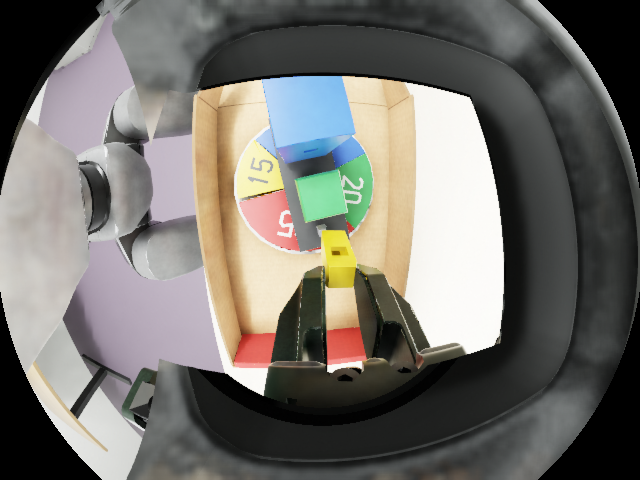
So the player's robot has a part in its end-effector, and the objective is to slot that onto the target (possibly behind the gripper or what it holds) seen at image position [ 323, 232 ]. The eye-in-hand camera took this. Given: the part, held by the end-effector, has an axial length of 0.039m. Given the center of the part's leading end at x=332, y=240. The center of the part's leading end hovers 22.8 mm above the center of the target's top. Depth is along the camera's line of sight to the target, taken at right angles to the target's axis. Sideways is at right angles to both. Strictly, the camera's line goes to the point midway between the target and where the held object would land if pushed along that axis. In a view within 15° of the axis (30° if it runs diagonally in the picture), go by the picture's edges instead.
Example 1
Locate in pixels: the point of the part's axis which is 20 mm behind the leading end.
x=336, y=257

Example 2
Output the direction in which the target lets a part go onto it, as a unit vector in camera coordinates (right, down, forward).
[-0.11, -0.27, 0.96]

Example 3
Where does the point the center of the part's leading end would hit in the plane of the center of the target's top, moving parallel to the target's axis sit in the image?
x=327, y=232

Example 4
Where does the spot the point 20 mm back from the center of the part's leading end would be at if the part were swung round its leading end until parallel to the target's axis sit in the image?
x=338, y=251

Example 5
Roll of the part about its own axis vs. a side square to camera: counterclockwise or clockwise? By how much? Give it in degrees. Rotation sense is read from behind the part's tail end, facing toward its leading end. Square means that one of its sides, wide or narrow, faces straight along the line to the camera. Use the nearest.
16° clockwise

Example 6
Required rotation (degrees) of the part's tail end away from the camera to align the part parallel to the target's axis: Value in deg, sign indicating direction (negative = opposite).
-7

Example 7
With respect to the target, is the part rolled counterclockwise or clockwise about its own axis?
clockwise

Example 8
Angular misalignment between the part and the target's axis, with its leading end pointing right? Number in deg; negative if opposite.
7

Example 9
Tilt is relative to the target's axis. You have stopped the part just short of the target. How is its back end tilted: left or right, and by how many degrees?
Left, 7°
